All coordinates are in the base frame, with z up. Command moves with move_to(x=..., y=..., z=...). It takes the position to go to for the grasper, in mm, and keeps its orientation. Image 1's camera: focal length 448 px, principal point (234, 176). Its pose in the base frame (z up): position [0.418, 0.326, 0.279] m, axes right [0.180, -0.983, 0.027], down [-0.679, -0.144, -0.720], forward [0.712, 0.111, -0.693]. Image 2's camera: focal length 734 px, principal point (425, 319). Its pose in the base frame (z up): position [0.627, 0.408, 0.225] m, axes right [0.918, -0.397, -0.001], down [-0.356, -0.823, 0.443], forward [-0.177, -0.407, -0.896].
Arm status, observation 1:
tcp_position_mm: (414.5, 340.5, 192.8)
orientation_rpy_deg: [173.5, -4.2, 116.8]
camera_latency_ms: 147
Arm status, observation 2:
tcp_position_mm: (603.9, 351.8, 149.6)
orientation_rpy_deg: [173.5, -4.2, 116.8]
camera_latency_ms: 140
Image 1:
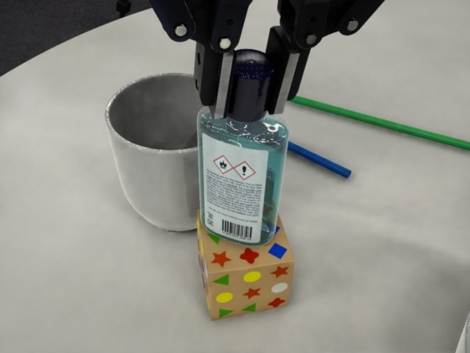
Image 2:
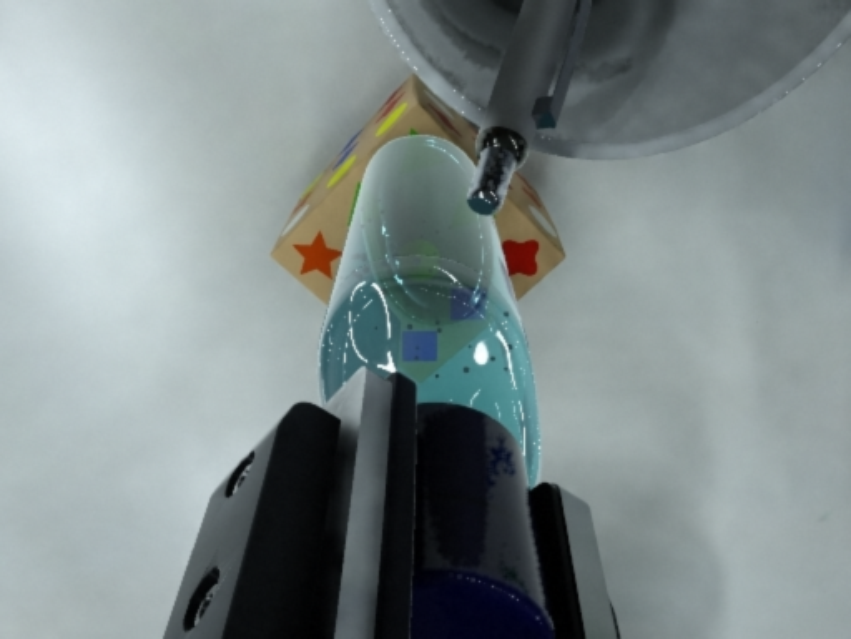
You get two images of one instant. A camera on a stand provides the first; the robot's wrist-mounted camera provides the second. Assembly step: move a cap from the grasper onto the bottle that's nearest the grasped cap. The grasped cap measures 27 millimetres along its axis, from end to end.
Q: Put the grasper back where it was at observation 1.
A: move_to(x=414.5, y=340.5, z=192.8)

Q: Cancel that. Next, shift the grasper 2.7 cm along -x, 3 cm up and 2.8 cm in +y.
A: move_to(x=576.9, y=379.8, z=179.6)

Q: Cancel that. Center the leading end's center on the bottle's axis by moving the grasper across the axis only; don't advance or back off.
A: move_to(x=604.0, y=352.0, z=149.6)
